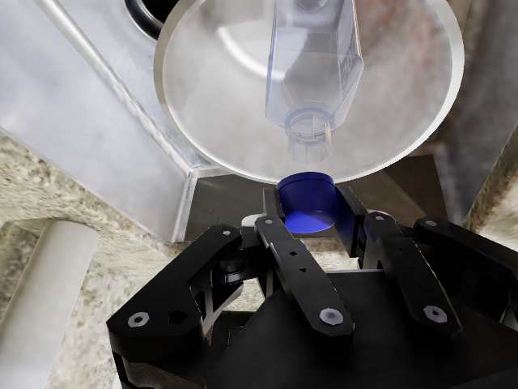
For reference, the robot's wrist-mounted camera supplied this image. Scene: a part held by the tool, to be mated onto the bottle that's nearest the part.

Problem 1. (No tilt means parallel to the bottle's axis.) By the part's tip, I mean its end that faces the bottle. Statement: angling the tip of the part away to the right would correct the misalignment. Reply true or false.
true

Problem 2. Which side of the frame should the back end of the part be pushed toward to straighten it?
Left

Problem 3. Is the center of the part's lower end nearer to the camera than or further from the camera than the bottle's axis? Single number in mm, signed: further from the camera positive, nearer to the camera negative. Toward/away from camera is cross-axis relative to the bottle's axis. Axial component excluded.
-3.7

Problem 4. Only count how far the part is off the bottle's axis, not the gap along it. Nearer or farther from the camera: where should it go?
farther

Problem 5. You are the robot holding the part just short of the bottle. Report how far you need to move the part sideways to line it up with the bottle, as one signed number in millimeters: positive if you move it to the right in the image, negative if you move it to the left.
+2.7 mm

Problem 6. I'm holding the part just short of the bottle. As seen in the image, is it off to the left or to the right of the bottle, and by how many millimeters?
To the left, 2.7 mm

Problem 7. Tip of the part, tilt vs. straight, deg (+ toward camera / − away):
4°
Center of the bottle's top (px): (309, 153)
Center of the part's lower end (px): (304, 186)
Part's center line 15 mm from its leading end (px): (307, 212)
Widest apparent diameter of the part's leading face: 58 px
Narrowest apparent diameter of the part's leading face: 27 px
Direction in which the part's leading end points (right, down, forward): [-0.05, -0.89, 0.46]
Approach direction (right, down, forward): [0.08, -0.86, 0.50]
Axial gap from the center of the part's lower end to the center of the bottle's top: 26.0 mm
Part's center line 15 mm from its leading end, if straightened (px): (304, 211)
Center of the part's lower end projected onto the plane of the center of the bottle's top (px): (305, 149)
